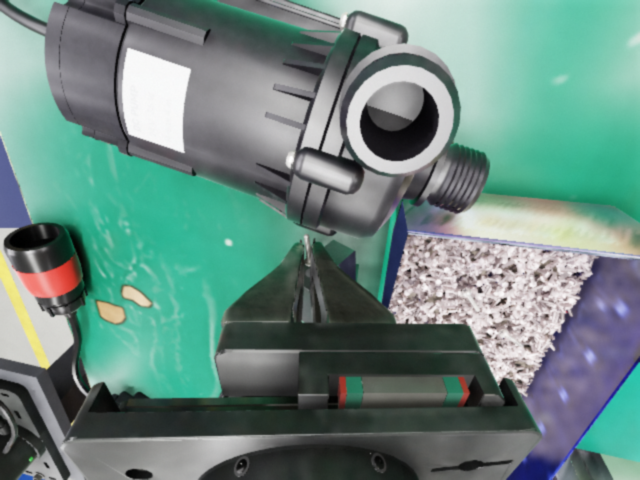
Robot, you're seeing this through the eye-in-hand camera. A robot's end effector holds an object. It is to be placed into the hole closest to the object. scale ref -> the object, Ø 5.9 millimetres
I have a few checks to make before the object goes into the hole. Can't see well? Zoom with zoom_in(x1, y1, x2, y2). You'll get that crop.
zoom_in(250, 210, 350, 310)
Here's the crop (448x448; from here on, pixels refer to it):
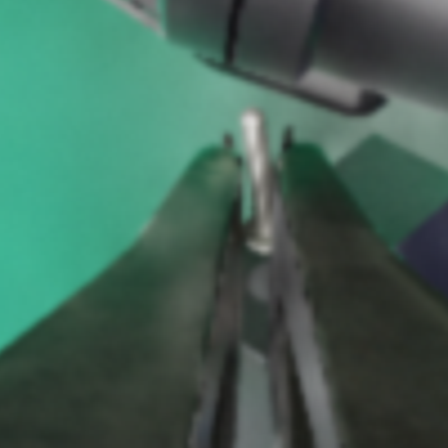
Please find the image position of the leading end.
[270, 241]
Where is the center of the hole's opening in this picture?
[277, 280]
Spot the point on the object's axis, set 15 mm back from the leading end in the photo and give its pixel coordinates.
[256, 143]
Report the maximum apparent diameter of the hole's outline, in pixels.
61
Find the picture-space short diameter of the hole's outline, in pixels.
43
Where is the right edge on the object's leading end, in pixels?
[296, 237]
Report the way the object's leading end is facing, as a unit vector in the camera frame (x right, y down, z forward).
[0.08, 0.75, 0.66]
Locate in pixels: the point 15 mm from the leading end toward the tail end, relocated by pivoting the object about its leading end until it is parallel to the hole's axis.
[257, 142]
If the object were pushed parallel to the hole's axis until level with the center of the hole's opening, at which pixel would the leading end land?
[272, 256]
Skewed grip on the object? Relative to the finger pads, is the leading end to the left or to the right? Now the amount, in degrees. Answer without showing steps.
7° right
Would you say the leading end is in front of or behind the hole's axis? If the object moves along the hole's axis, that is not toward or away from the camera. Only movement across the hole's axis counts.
Behind
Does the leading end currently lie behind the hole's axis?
Yes
